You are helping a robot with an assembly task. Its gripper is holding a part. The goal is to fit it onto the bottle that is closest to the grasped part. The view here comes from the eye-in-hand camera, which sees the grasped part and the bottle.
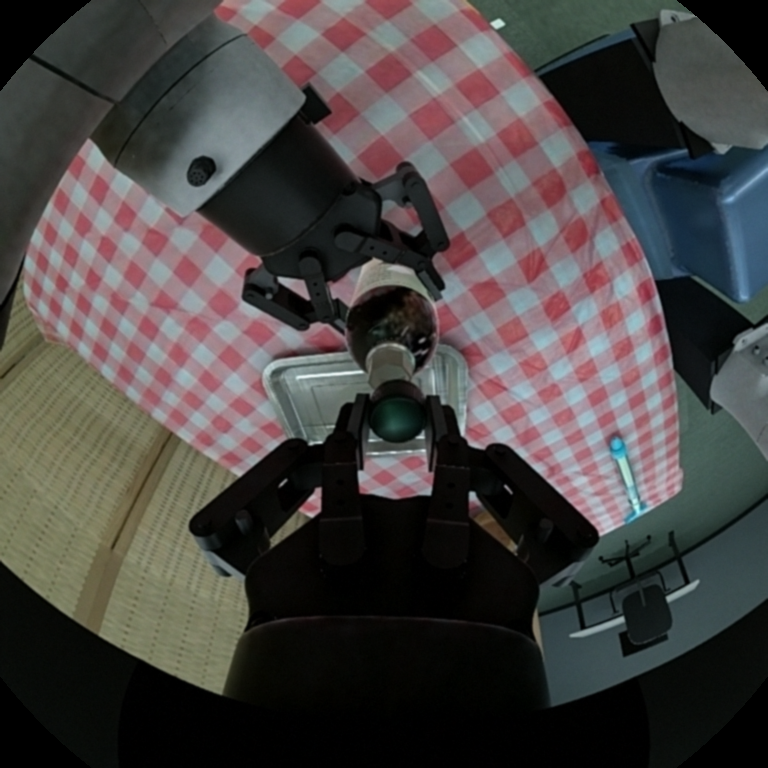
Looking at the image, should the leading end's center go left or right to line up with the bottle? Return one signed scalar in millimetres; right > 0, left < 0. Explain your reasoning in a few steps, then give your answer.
Leading end at (397, 403), bottle at (389, 380)
Gap along the axis ≈ 10.5 mm
Pushed straight on, it lands at (398, 391)
Its miss has a component of 8.6 px right
Scale that way ≈ 1.81 px/mm
Offset = 8.6 / 1.81 = 4.8 mm
=> -4.8

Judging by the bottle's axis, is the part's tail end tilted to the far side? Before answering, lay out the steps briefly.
If it were straight, the part would be seen about 42° from end-on
It's seen about 31° from end-on
Its tail end leans 42 - 31 = 11° to the near side, so its leading end points to the far side
=> no

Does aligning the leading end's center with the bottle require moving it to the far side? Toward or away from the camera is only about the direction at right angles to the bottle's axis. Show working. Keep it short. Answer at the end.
Leading end at (397, 403), bottle at (389, 380)
Gap along the axis ≈ 10.5 mm
Pushed straight on, it lands at (398, 391)
Its miss has a component of 10.6 px to the far side
Scale that way ≈ 1.41 px/mm
Offset = 10.6 / 1.41 = 7.5 mm
=> no
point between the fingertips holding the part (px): (397, 416)
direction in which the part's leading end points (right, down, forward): [0.05, -0.46, 0.89]
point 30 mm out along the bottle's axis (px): (388, 418)
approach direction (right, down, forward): [0.04, -0.62, 0.78]
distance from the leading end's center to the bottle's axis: 8.9 mm
